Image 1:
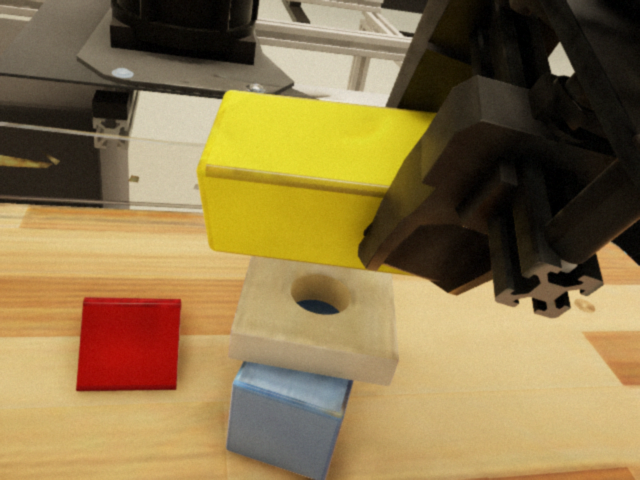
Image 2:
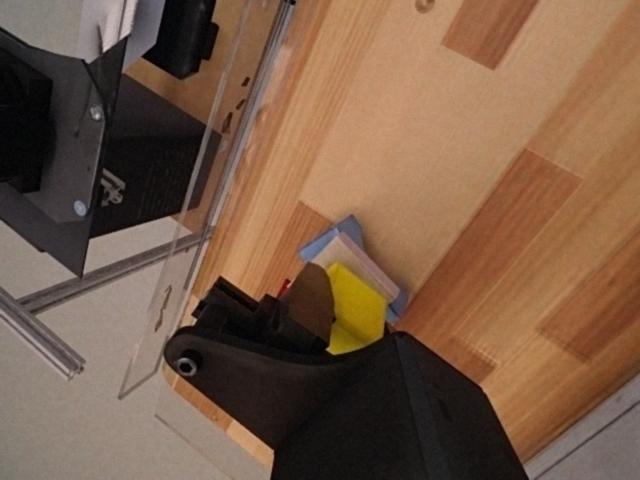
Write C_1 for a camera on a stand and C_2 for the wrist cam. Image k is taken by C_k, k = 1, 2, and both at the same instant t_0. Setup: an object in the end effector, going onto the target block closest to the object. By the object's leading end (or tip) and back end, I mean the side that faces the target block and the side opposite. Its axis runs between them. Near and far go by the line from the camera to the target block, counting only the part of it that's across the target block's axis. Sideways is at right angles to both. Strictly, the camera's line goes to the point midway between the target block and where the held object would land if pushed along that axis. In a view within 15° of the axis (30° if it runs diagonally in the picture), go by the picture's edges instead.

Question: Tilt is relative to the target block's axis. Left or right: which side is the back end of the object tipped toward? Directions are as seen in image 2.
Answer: Right
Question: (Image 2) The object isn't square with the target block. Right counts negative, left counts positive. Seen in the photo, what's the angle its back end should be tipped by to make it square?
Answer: 17°
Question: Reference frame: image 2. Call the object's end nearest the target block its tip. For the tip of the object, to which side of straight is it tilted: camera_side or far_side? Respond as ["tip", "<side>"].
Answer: ["tip", "camera_side"]
